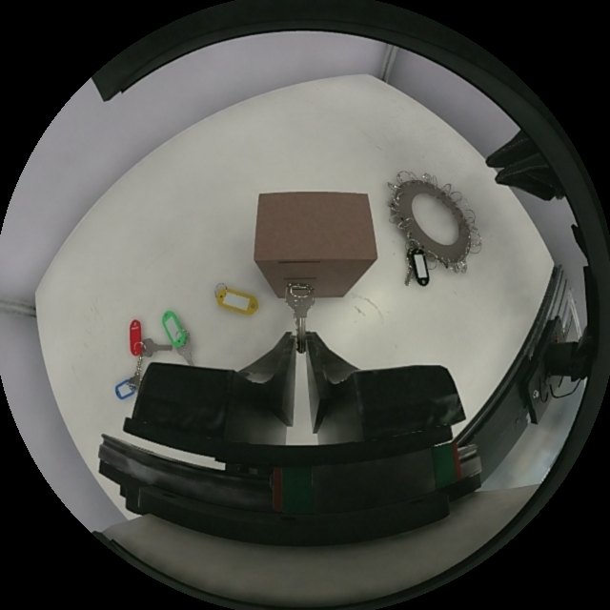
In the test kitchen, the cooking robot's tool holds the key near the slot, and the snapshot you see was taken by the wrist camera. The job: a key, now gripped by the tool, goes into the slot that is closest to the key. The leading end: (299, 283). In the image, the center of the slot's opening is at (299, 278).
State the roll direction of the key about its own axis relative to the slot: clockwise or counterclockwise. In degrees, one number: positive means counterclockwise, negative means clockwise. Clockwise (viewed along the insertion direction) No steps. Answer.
-27

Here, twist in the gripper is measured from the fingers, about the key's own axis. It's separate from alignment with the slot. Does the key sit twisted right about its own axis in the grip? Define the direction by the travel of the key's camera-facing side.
yes

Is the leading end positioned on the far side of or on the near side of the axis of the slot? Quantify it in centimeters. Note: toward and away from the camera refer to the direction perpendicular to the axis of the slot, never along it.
Hard to tell from this view: probably between 0.40 cm to the near side and 0.80 cm to the far side. I'd look again from closer, or from another side.
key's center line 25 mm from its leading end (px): (300, 317)
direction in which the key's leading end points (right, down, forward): [-0.01, -0.99, 0.15]
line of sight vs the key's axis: 76°

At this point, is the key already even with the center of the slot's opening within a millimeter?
no
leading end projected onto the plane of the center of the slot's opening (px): (299, 278)
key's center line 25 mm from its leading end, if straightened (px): (300, 317)
